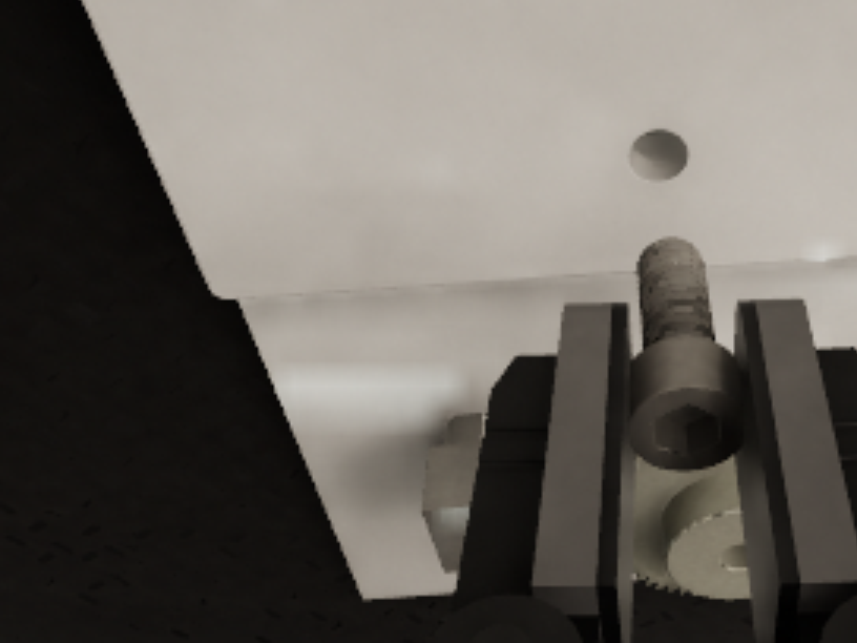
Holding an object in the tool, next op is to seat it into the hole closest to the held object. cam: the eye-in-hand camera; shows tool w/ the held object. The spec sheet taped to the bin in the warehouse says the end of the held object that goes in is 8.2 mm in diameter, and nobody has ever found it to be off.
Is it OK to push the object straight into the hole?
Not yet. Shift the object 6.6 mm away from the camera. Then guide it straight in.

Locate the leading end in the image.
(670,264)

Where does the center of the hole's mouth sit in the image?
(658,157)

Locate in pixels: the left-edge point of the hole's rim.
(628,161)

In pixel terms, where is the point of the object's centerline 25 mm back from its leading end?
(686,410)

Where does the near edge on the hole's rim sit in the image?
(654,131)

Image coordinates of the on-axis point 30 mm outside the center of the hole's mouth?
(675,282)

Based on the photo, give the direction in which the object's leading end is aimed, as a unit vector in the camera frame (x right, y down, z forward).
[-0.04, -0.69, 0.73]

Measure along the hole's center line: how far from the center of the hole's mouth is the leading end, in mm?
34.5 mm

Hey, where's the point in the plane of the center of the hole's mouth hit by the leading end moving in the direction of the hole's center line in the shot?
(651,119)

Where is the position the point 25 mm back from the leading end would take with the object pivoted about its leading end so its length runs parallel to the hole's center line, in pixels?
(690,413)
